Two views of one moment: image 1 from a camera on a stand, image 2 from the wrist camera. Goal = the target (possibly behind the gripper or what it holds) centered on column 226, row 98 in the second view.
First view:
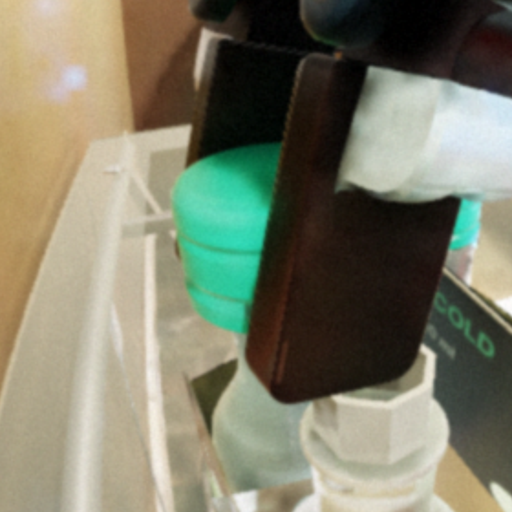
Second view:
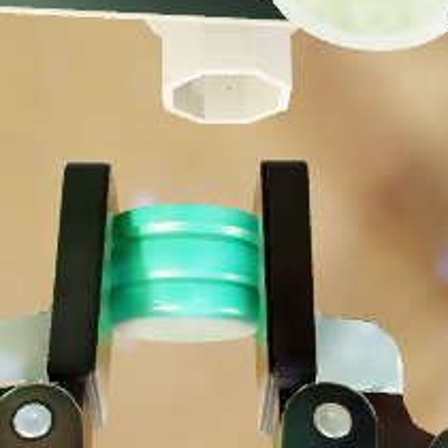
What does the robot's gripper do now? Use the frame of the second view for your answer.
Move the held cap 6.5 mm to the right and 12.1 mm nearer to the camera. Then slide it straight on.
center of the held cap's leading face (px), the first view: (277, 281)
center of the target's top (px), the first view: (374, 364)
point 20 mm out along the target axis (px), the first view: (374, 254)
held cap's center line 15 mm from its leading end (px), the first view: (267, 182)
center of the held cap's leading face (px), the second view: (184, 227)
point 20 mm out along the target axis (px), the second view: (227, 224)
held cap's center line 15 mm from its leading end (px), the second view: (184, 319)
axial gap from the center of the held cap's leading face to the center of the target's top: 16.6 mm
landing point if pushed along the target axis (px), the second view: (184, 129)
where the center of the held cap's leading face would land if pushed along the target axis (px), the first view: (287, 370)
